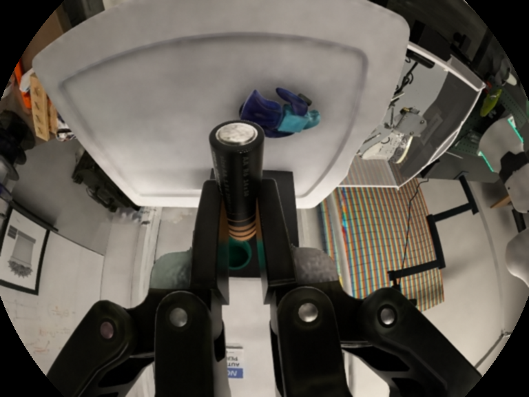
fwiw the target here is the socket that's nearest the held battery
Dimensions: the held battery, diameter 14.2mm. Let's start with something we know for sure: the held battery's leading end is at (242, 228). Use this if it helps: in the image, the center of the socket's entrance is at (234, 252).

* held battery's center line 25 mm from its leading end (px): (239, 195)
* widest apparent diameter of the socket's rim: 30 px
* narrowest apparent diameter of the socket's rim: 29 px
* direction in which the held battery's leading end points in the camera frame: [-0.06, 0.59, 0.81]

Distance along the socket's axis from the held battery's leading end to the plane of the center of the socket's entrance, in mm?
Unclear from nearly end-on: probably 21 to 34 mm. A side view would help.
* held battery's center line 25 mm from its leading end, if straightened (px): (241, 204)
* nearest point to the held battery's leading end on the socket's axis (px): (230, 239)
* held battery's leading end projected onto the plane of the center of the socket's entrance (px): (243, 244)

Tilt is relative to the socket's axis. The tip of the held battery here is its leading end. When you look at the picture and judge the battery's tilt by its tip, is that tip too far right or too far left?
The tip is too far right.

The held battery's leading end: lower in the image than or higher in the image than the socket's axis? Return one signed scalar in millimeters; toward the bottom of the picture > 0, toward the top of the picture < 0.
-5.2

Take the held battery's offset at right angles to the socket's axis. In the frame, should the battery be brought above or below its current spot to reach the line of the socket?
Below

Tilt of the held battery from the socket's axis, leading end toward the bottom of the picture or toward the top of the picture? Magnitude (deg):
8 degrees down

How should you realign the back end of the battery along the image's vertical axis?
Tilt it down
